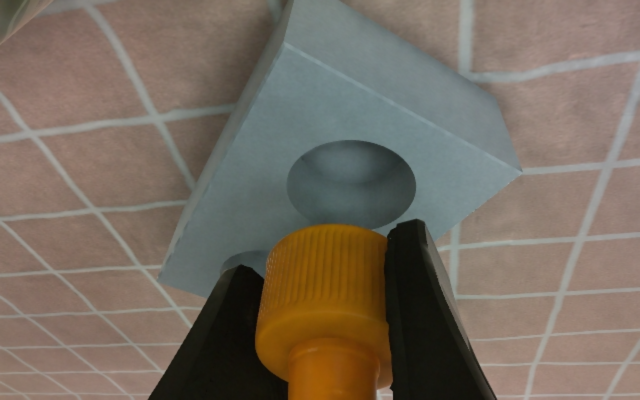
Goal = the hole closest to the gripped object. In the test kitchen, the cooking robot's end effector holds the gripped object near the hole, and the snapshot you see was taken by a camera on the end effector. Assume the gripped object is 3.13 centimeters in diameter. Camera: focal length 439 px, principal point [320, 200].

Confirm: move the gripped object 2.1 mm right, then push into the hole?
No. Tilt the gripped object's tail end 4.5 deg away from the camera, pivoting on its leading end. Then make that move, and guide it straight in.

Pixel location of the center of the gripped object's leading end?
[338, 273]

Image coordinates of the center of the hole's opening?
[350, 190]

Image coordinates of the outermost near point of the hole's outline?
[352, 139]

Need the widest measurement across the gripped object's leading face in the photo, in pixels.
146 px

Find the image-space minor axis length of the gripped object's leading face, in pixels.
92 px

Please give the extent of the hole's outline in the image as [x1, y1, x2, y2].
[286, 140, 415, 231]

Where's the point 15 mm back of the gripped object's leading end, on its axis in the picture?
[334, 335]

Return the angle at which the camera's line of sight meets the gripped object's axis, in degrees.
51.4 deg

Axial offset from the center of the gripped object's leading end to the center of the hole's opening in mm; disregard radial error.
24.9 mm

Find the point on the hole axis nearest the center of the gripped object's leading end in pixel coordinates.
[348, 273]

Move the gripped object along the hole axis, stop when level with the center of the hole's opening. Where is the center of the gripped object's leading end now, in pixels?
[342, 191]
